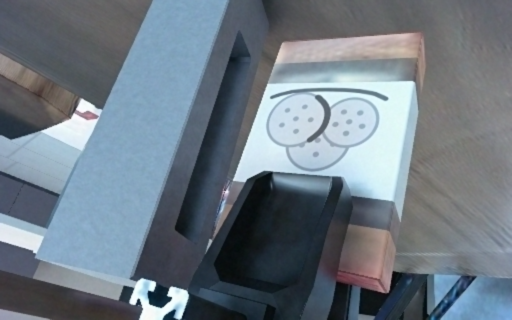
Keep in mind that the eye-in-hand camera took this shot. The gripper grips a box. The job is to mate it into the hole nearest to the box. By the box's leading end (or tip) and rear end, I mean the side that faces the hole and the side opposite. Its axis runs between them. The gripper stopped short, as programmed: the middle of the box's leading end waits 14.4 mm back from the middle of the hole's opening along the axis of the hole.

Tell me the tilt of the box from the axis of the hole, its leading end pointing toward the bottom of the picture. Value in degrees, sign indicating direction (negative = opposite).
0

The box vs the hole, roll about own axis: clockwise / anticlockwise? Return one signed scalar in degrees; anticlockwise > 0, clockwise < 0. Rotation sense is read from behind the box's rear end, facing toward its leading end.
-1

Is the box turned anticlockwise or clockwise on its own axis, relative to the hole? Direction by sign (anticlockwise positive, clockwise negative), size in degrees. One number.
-1

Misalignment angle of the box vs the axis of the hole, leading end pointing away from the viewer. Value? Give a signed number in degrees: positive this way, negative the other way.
9

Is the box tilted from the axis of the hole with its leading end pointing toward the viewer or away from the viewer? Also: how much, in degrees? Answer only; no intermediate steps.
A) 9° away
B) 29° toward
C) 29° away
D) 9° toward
A

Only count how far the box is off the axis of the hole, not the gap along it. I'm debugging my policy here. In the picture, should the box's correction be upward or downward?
Upward

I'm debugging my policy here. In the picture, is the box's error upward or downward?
Downward
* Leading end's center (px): [259, 141]
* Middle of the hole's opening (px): [219, 129]
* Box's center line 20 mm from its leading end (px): [316, 144]
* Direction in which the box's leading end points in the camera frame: [-0.87, -0.08, 0.49]
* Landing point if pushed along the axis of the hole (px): [220, 138]
